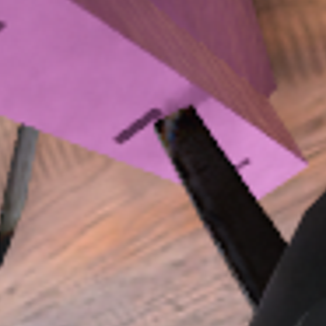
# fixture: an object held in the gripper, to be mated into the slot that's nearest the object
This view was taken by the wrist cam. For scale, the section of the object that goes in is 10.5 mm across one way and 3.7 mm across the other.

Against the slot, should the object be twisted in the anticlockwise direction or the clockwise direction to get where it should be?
anticlockwise
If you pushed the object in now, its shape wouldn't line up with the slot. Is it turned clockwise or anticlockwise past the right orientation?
It's turned clockwise past it.
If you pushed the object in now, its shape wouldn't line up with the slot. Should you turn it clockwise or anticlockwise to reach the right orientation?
Turn it anticlockwise.
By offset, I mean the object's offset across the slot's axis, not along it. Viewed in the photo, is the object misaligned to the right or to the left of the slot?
Right
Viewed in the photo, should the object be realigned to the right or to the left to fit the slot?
Left
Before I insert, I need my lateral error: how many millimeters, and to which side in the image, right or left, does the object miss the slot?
7 mm, right
